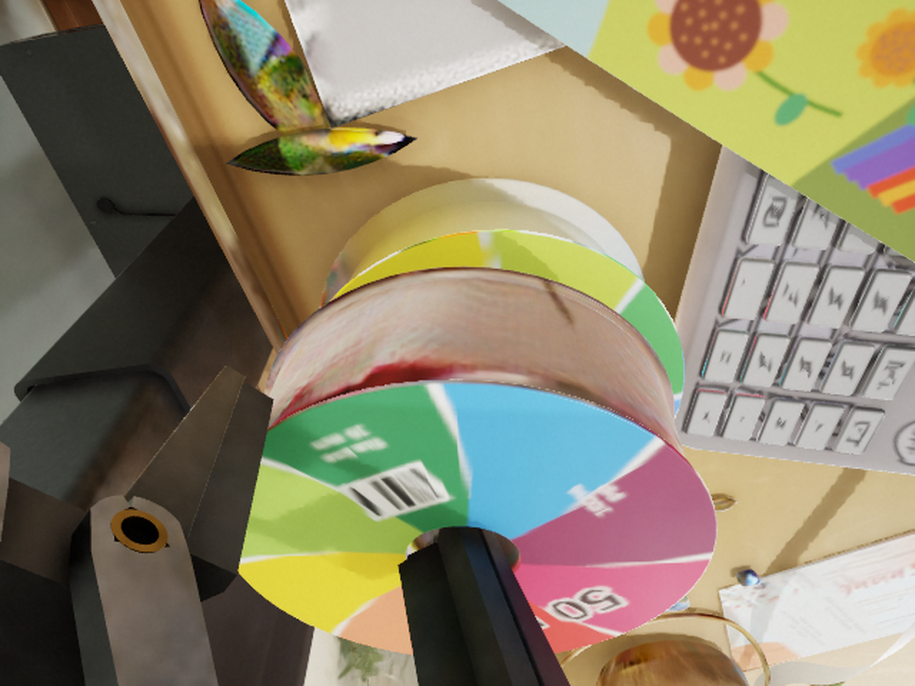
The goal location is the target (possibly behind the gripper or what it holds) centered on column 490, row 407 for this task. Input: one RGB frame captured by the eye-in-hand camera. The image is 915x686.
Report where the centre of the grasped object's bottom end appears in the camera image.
[467, 435]
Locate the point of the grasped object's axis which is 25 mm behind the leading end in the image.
[464, 507]
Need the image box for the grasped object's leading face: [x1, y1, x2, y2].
[265, 266, 672, 544]
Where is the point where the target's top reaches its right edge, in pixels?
[683, 394]
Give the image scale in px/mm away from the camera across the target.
2.2
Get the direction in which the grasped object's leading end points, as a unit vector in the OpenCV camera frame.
[0.04, -0.64, 0.77]
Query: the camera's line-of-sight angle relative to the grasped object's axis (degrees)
49°
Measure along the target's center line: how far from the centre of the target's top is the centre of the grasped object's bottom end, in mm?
23 mm
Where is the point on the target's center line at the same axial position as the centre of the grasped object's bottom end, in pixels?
[495, 457]
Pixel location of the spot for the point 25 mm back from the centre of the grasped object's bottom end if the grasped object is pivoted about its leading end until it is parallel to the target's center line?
[470, 503]
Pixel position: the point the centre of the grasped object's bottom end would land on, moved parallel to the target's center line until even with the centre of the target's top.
[464, 386]
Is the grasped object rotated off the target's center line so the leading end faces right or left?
right
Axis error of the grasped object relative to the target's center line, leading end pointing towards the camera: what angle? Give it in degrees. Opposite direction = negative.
4
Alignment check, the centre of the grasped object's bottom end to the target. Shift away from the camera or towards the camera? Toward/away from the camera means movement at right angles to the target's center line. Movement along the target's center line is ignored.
away
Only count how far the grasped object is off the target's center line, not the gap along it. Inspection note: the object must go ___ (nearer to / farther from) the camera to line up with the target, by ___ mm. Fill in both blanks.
Farther from, 10 mm
